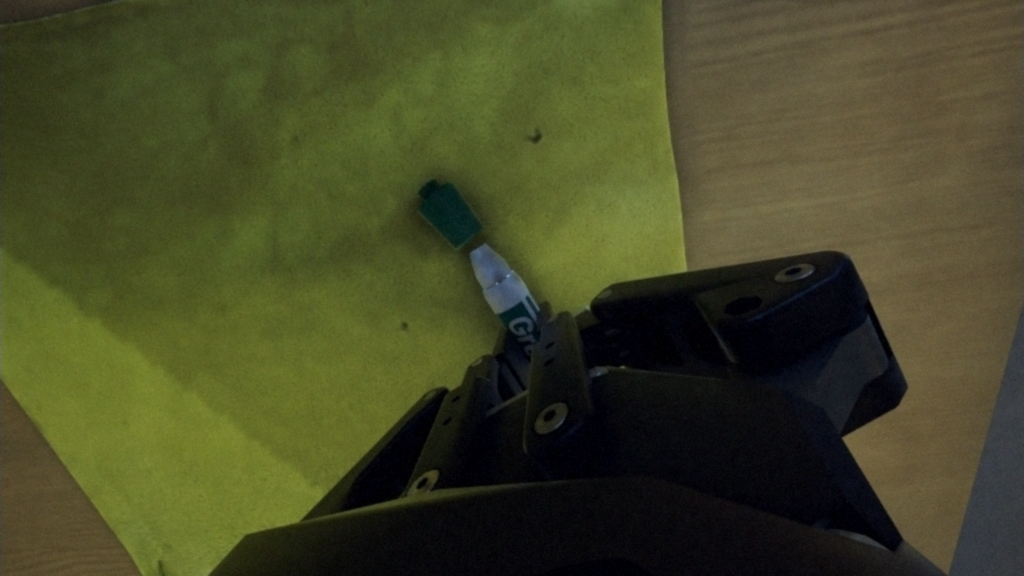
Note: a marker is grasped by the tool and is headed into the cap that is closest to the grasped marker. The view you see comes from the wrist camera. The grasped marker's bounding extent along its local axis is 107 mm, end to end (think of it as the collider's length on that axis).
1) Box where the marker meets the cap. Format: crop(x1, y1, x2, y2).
crop(410, 180, 550, 320)
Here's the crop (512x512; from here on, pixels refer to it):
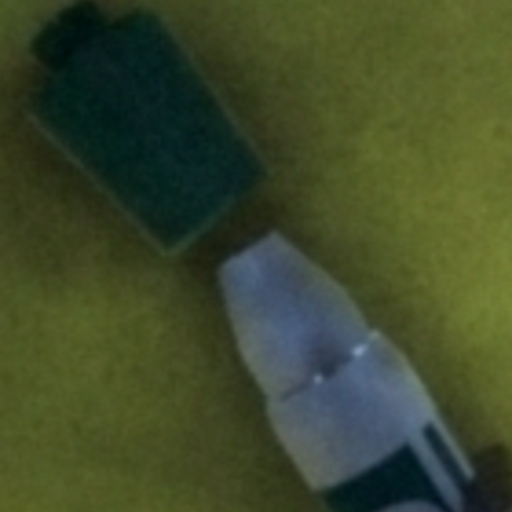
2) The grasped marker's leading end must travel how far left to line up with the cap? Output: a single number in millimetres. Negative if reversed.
-0.4
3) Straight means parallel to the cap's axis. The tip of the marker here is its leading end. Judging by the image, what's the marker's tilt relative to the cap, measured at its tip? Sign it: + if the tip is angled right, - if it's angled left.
7°
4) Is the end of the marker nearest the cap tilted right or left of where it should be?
right
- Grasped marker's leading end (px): (246, 250)
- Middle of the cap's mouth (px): (221, 215)
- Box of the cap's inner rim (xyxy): [173, 176, 268, 255]
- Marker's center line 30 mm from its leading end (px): (383, 461)
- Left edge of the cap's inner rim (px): (173, 256)
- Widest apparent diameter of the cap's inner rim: 124 px
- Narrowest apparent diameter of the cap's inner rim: 2 px
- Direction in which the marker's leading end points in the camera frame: [-0.53, -0.83, -0.17]
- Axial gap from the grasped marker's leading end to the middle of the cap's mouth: 4.7 mm
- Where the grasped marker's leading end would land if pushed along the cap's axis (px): (219, 218)
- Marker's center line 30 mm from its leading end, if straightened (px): (406, 441)
